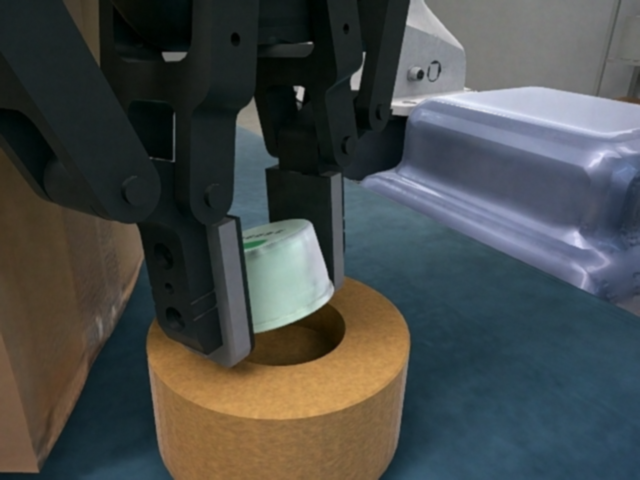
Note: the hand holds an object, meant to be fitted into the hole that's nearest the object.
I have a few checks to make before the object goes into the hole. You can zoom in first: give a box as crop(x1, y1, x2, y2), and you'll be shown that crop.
crop(190, 190, 450, 450)
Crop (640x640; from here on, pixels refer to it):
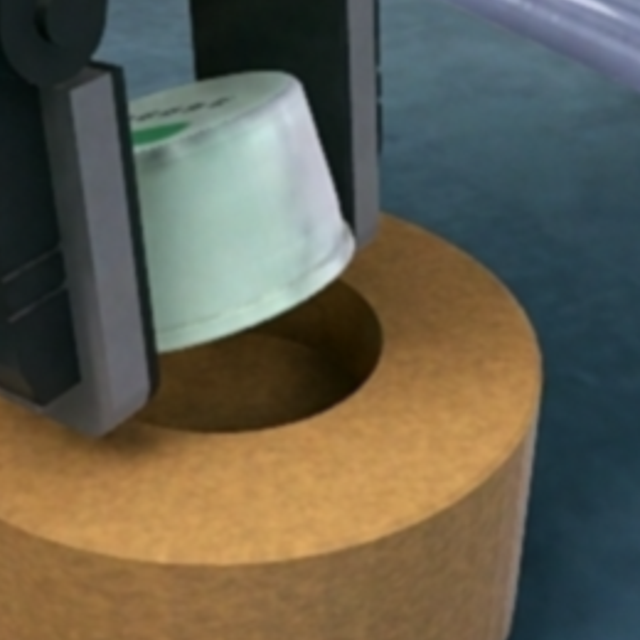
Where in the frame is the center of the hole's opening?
(223, 332)
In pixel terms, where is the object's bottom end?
(209, 287)
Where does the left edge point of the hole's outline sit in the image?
(61, 334)
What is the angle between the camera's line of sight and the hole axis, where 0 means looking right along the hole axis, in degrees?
56
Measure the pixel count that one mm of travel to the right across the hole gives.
8.7
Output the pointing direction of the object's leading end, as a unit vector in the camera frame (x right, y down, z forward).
[0.27, 0.94, 0.22]
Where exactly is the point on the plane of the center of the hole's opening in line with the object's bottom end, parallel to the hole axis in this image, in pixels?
(209, 340)
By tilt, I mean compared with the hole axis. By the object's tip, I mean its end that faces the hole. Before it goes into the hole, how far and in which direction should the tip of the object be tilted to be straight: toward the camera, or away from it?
13° away from the camera
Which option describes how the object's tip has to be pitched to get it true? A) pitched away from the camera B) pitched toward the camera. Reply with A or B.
A
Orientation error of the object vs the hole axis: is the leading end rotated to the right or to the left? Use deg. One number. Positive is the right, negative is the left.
+17
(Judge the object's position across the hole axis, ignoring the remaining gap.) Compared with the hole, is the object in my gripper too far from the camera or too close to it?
It's too close to the camera.
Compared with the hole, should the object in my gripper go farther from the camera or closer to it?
It should go farther from the camera.
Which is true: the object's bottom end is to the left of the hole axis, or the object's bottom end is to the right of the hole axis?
Left
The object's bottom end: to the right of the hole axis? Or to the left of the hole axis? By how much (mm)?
1.6 mm left
